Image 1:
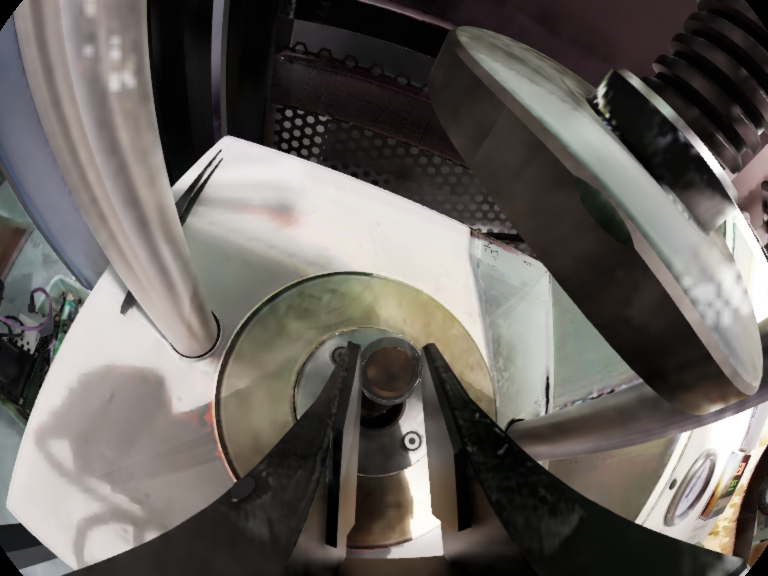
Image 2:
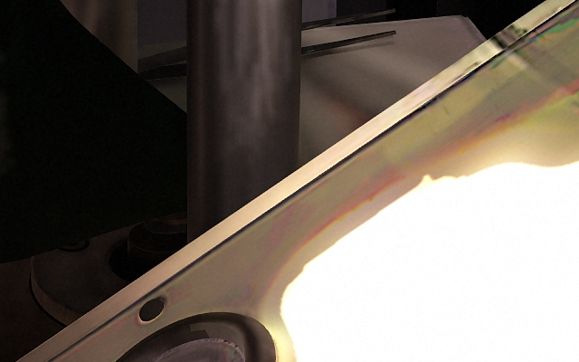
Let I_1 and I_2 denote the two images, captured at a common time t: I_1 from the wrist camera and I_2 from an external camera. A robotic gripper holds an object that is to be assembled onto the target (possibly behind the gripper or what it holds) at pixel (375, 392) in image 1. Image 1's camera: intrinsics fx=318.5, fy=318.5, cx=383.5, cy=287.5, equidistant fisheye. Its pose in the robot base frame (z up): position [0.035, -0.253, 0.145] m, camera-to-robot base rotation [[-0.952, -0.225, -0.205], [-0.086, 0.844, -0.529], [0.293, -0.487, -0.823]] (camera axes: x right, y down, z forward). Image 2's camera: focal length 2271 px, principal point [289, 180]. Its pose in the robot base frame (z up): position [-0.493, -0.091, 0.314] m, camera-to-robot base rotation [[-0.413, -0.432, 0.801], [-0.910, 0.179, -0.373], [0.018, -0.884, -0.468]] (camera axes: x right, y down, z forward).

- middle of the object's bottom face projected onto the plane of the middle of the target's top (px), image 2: [190, 236]
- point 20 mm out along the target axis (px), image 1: [389, 382]
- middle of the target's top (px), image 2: [161, 234]
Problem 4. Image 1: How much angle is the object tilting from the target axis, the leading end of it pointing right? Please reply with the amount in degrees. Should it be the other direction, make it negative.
16.3
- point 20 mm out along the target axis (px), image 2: [161, 168]
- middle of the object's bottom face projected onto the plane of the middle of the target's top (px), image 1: [385, 379]
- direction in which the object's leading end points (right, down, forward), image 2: [0.18, 0.95, 0.26]
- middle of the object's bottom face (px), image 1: [388, 376]
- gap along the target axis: 5 mm
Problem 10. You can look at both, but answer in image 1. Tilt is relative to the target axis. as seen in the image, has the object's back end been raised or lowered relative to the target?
it's been lowered.
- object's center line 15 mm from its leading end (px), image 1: [389, 368]
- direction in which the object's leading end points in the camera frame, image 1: [-0.01, 0.45, 0.89]
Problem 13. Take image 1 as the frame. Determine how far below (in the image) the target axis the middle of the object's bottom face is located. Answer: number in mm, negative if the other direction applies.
-6
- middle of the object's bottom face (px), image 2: [190, 218]
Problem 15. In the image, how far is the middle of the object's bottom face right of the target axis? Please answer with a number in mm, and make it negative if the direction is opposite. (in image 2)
8
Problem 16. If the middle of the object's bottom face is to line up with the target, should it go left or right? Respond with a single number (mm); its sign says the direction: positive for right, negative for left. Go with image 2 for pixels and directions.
-8
